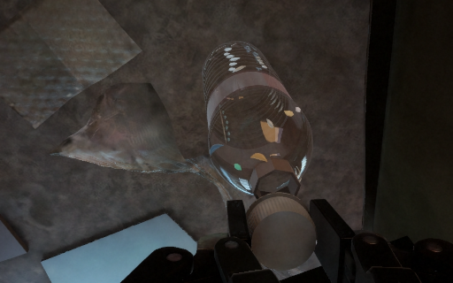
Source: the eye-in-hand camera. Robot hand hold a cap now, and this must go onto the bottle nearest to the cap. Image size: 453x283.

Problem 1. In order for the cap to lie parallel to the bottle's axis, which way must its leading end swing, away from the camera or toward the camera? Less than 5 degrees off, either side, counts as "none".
toward

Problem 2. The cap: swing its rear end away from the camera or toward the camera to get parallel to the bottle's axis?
away

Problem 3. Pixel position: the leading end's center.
(277, 224)

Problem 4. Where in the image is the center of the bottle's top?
(276, 189)

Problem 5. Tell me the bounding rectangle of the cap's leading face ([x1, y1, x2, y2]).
[243, 192, 310, 254]

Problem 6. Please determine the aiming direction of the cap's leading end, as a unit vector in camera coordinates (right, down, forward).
[-0.05, -0.23, 0.97]

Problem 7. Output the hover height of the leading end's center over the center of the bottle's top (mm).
24.5

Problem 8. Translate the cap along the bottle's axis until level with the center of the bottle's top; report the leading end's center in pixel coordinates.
(266, 191)
